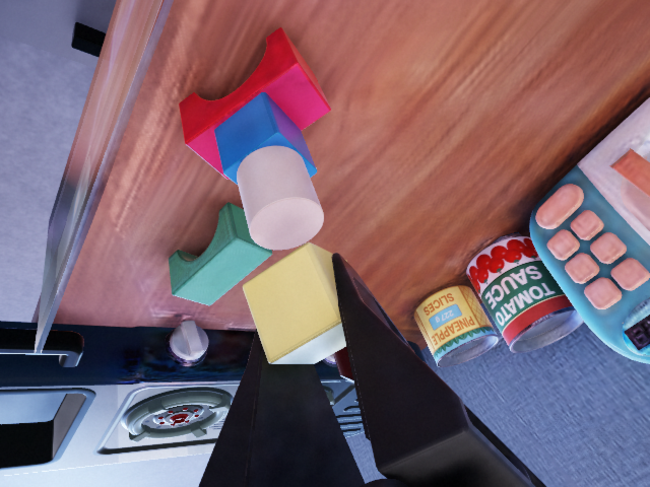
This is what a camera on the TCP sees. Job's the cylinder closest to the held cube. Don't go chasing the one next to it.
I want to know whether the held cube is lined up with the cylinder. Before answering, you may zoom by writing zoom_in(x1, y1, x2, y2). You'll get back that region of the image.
zoom_in(170, 120, 420, 370)
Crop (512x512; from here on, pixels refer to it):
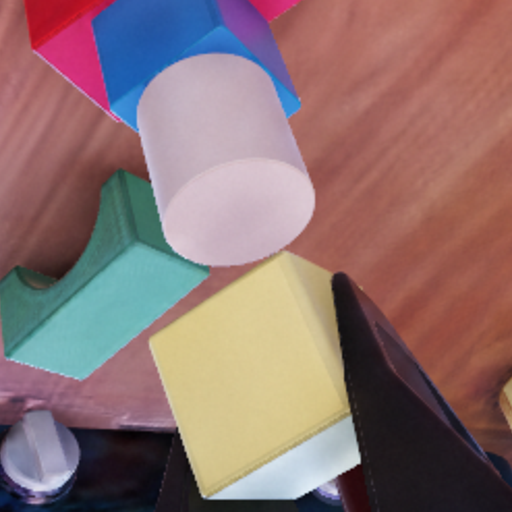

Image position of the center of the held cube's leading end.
(259, 309)

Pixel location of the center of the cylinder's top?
(241, 216)

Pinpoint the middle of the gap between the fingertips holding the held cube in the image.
(290, 336)

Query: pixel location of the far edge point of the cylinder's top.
(254, 262)

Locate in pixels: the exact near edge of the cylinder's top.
(225, 164)

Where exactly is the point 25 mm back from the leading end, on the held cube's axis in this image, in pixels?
(315, 441)

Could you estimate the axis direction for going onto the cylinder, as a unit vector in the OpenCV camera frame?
[-0.28, -0.75, 0.60]

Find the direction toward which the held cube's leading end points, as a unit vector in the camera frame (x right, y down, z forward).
[-0.39, -0.82, 0.42]

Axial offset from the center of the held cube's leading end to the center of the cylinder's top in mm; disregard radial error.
19.7 mm

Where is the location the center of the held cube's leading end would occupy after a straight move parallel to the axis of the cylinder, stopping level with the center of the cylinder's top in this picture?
(234, 225)

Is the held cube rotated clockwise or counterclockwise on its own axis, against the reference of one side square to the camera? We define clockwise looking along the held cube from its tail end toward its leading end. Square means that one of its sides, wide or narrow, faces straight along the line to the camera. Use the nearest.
Counterclockwise

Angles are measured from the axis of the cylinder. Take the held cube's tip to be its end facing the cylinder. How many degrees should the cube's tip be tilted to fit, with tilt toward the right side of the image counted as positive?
5°

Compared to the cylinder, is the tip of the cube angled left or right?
Left.

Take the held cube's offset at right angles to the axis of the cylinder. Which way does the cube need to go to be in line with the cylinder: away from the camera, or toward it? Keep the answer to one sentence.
It needs to go toward the camera.

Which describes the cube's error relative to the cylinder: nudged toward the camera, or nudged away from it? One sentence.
It's nudged away from the camera.

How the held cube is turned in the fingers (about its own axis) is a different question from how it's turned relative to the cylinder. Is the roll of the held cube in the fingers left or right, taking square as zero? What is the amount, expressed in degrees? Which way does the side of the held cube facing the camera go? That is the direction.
Right, 1°

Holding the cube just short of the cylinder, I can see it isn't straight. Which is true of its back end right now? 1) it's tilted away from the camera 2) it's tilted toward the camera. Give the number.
1
